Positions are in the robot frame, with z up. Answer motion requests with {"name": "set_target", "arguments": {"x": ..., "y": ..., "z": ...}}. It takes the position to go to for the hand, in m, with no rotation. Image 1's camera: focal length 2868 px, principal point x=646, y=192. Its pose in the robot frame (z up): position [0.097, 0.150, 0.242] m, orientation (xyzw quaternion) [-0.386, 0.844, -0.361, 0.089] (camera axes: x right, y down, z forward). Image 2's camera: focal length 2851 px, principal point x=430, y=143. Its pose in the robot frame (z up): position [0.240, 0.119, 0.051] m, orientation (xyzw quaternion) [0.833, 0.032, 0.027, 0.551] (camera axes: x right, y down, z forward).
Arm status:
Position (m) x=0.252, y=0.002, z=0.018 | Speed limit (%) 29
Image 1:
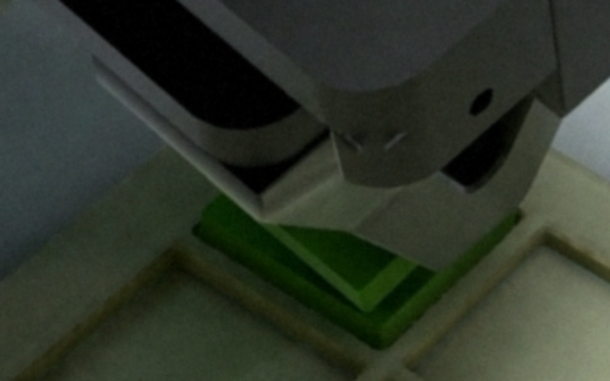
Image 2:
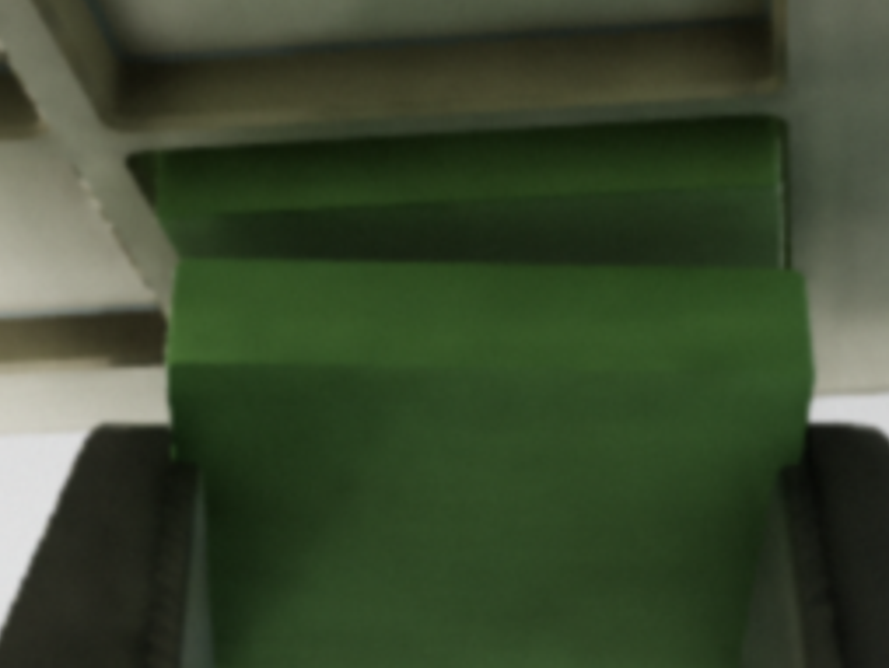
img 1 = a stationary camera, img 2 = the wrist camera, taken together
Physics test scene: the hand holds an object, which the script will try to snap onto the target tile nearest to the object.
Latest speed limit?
29%
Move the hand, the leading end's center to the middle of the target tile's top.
{"name": "set_target", "arguments": {"x": 0.253, "y": 0.002, "z": 0.012}}
